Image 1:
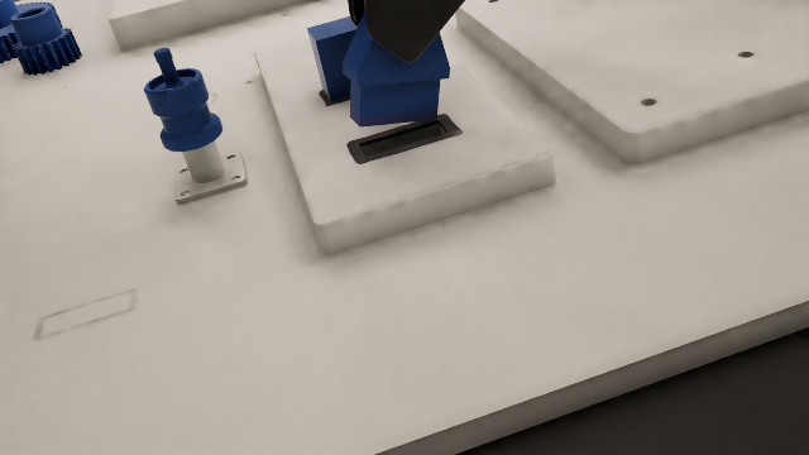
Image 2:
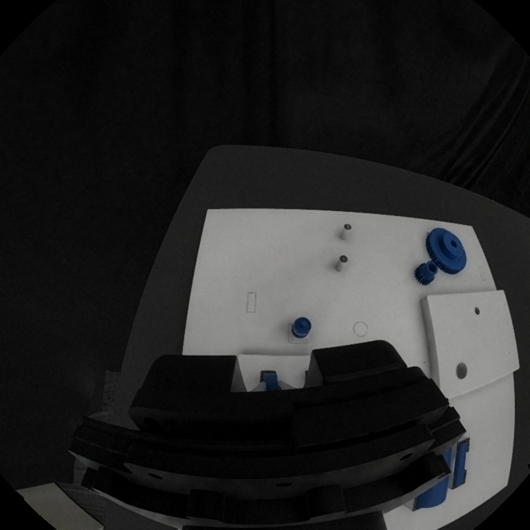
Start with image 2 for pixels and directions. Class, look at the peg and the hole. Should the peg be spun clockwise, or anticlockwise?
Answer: clockwise

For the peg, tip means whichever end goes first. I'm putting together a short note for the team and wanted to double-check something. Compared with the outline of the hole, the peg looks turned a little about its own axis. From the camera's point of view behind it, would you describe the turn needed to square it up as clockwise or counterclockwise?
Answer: Clockwise

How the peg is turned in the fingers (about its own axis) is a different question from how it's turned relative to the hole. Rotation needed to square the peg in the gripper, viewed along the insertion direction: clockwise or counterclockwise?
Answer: Clockwise

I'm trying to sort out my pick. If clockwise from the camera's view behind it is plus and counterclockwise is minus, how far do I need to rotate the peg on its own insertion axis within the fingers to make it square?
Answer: 3°

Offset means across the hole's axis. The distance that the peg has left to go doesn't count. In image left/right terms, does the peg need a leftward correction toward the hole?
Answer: Yes

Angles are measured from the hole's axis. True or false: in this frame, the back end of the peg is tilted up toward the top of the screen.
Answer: False

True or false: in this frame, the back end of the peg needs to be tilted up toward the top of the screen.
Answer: True

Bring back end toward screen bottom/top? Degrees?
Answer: Toward screen top, 15°
